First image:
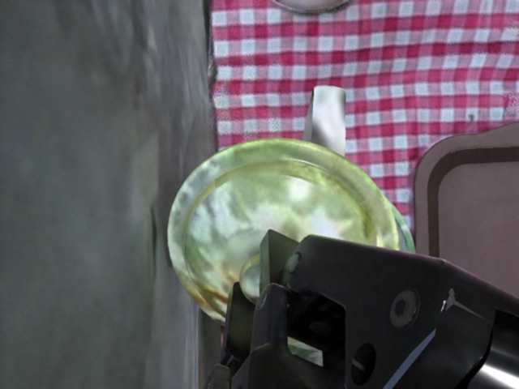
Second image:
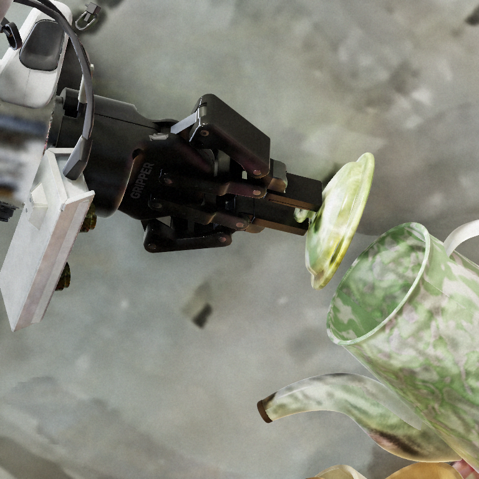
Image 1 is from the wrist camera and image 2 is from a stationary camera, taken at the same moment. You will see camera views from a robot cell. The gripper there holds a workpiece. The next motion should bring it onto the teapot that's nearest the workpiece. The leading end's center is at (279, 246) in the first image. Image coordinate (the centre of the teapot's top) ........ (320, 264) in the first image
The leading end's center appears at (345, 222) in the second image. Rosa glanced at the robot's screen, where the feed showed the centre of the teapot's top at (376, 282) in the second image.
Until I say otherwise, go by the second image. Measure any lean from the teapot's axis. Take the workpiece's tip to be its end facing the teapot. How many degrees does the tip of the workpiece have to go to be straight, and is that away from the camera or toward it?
13°, away from the camera
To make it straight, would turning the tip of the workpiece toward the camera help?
No
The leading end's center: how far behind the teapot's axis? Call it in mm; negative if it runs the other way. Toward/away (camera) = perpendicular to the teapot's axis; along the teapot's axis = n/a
19
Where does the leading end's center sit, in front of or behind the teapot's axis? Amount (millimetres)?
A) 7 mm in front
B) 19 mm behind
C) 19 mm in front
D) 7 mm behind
B
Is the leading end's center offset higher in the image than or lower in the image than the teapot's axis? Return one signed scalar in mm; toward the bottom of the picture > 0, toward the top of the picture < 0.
-18
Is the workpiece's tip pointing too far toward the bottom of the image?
No
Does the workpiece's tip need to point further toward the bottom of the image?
Yes
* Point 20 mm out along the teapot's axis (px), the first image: (325, 272)
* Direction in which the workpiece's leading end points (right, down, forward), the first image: [0.16, -0.32, 0.93]
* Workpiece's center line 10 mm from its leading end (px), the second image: (331, 216)
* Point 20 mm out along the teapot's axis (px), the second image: (354, 264)
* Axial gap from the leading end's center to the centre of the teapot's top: 35 mm
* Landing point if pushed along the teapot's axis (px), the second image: (383, 253)
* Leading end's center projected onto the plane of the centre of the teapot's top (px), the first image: (277, 237)
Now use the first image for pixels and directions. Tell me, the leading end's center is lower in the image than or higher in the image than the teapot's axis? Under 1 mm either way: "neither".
Higher
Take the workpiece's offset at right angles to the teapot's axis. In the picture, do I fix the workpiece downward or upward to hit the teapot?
Fix it downward in the picture.
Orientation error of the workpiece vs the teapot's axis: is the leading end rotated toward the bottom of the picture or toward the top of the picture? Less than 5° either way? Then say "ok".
Up
